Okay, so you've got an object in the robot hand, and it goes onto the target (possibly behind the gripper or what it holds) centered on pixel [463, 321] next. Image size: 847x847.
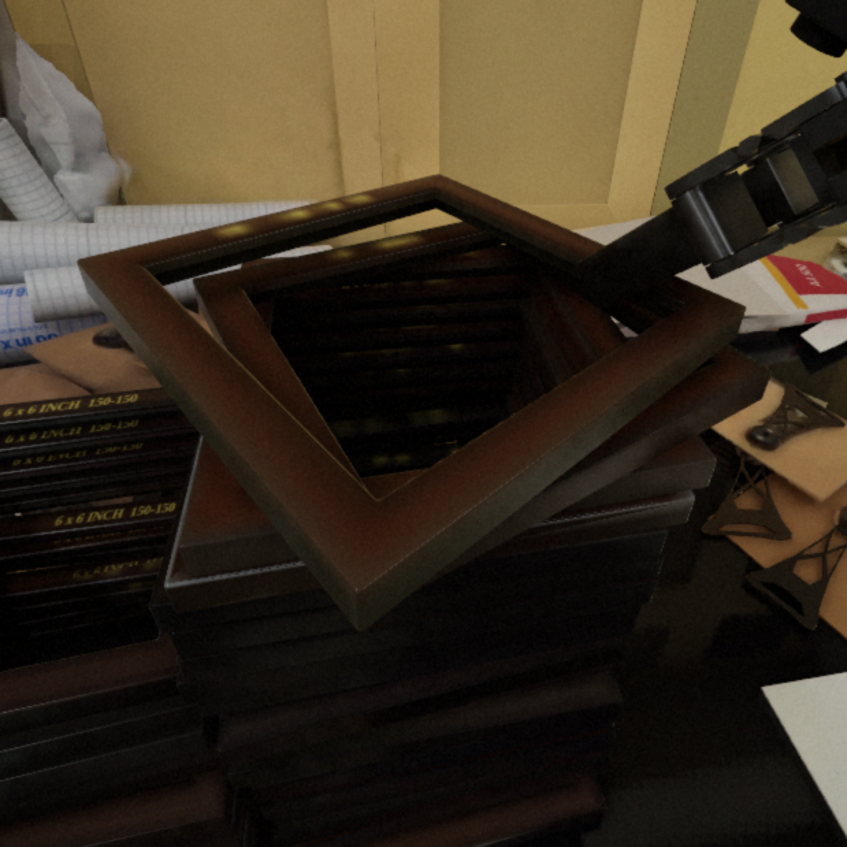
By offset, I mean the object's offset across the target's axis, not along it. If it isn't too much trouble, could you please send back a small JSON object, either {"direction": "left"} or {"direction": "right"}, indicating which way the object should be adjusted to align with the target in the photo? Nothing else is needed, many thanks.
{"direction": "right"}

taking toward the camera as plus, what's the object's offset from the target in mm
+13.1 mm

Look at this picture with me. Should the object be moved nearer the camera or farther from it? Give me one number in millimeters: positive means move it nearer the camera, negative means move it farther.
-13.1 mm

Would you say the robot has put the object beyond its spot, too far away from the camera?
No

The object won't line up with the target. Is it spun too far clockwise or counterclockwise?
It's spun 11° too far counterclockwise.
